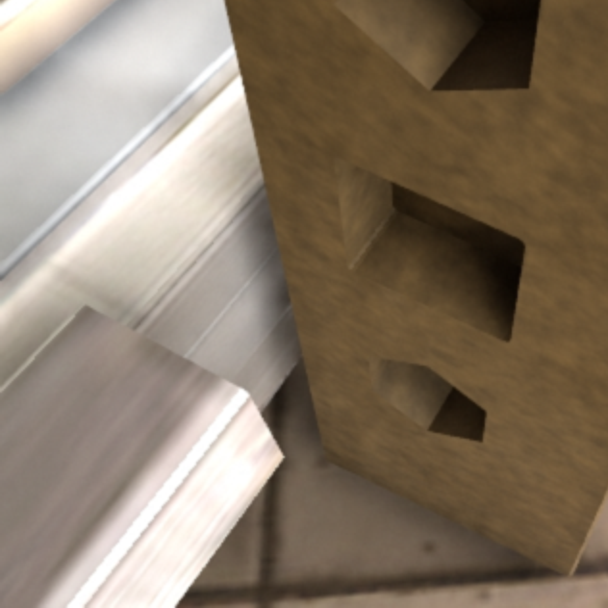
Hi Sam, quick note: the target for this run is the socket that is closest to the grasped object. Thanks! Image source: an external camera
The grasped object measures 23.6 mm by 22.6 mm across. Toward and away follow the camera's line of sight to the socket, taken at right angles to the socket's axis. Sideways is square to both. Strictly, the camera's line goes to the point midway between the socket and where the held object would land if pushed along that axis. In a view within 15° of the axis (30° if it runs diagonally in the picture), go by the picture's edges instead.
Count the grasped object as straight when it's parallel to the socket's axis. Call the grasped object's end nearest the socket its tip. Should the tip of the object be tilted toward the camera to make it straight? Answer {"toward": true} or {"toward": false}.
{"toward": false}
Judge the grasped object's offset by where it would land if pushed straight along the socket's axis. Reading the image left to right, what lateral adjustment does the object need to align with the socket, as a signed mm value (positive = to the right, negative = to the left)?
+15 mm
